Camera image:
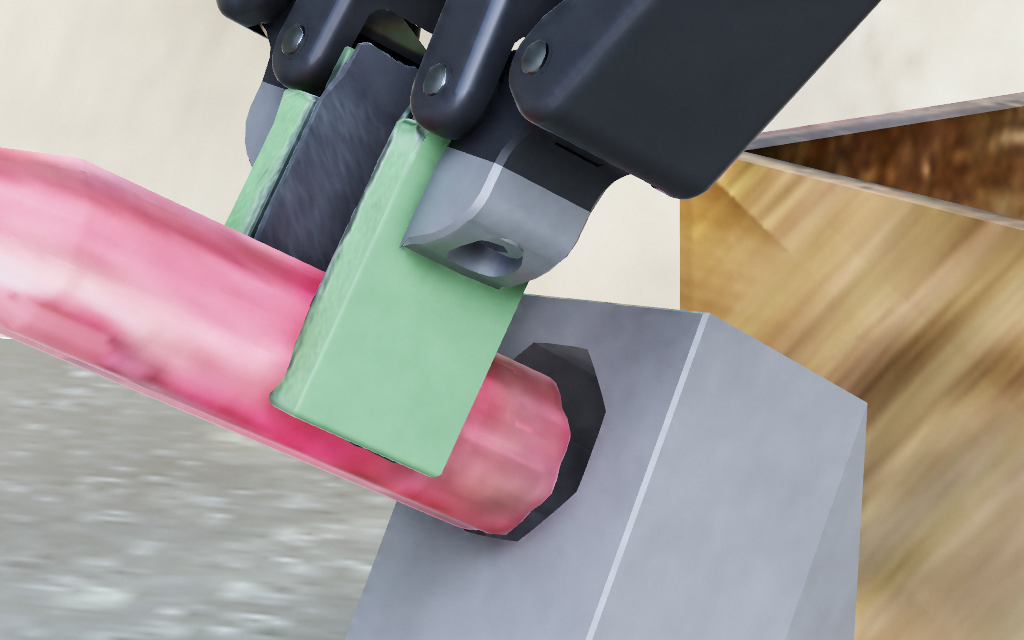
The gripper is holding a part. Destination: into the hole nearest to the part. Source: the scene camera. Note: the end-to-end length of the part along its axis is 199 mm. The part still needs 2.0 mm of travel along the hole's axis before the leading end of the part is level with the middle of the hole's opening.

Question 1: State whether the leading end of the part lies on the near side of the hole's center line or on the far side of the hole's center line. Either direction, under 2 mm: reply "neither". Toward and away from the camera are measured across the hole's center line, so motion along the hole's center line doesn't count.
Near side
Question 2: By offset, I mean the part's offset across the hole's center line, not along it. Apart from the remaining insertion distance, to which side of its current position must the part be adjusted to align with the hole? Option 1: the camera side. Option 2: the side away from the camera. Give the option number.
2
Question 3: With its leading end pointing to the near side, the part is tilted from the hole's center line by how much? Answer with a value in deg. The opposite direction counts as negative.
1
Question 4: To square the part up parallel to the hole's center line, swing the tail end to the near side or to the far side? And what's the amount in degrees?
1° to the near side
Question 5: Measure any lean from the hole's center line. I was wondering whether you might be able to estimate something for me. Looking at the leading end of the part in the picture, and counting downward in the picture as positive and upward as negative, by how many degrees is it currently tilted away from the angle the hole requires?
-2°
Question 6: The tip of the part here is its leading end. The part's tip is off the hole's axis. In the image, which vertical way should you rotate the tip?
Down
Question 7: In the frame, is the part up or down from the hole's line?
It's down from the line in the frame.
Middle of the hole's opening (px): [525, 440]
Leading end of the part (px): [519, 459]
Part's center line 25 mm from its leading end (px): [380, 397]
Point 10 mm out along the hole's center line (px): [473, 413]
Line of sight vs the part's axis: 53°
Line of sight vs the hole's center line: 52°
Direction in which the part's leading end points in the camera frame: [0.73, 0.35, 0.59]
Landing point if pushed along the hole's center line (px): [529, 464]
